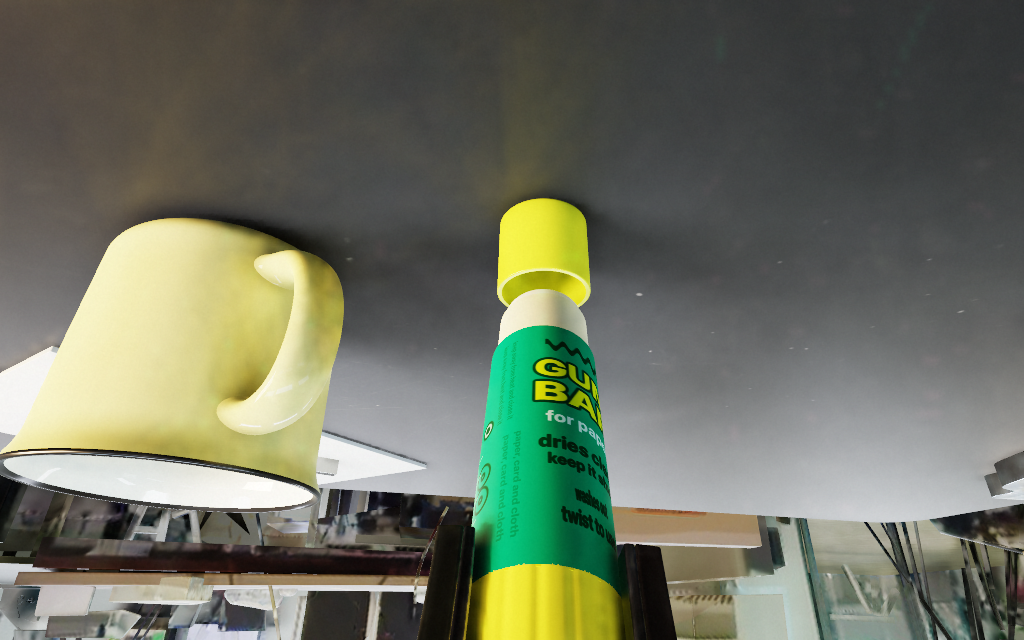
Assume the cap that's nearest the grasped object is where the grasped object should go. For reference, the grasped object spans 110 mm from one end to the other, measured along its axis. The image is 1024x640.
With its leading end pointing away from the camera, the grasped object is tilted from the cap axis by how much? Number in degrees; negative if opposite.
27

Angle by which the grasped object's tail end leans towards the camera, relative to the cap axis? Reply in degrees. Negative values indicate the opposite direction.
27

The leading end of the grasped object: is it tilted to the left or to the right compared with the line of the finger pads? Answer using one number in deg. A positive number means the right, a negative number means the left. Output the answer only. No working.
0

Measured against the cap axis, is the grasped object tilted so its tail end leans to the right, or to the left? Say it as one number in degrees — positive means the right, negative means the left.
0

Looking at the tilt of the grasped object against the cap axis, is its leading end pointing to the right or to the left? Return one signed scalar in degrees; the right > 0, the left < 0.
0

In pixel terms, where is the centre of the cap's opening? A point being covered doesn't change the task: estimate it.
(543, 293)

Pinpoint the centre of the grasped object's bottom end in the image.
(543, 320)

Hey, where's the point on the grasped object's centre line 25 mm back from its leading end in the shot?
(543, 370)

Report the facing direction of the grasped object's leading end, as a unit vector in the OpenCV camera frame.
[0.05, -0.57, 0.82]

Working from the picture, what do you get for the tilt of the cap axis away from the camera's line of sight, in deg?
59

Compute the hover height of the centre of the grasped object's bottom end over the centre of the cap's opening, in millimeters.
10

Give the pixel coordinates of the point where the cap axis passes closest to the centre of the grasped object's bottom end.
(543, 320)

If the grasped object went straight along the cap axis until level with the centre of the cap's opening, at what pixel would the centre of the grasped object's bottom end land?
(543, 294)
